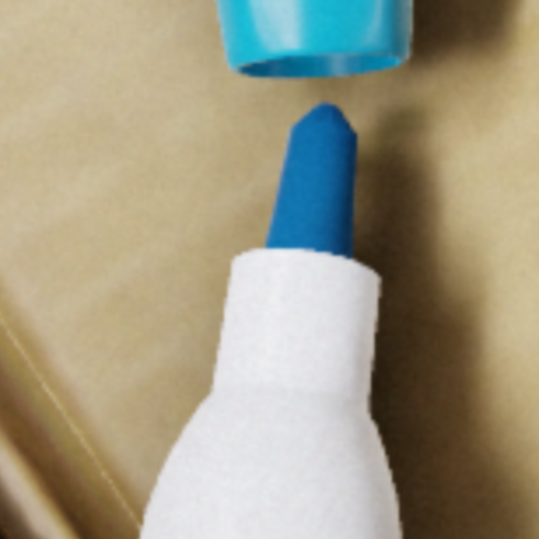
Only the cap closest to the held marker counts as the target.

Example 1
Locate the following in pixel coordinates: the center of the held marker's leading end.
(327, 107)

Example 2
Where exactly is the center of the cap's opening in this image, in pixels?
(319, 65)

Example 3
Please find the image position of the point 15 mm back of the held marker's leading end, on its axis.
(301, 314)

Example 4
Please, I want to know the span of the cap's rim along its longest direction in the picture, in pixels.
161

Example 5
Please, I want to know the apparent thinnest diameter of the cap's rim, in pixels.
21

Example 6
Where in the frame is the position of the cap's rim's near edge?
(318, 54)

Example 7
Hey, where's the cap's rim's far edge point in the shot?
(320, 76)

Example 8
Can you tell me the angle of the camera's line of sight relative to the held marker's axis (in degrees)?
69

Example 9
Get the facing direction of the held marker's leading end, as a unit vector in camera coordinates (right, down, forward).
[0.11, -0.96, 0.26]

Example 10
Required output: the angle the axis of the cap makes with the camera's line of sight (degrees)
82

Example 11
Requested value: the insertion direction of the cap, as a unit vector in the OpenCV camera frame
[-0.06, -1.00, 0.00]

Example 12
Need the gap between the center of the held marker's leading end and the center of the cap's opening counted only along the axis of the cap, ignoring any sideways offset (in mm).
2

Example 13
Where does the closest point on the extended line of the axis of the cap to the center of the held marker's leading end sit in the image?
(321, 102)

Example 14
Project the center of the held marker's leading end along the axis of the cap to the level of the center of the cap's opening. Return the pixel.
(325, 71)

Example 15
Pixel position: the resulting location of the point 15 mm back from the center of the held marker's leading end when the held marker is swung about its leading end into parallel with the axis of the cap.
(341, 323)

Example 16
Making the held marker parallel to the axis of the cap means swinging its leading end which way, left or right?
left

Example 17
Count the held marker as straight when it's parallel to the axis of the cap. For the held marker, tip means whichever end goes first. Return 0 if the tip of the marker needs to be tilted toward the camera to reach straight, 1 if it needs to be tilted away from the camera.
0

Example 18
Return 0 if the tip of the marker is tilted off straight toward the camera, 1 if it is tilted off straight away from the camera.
1
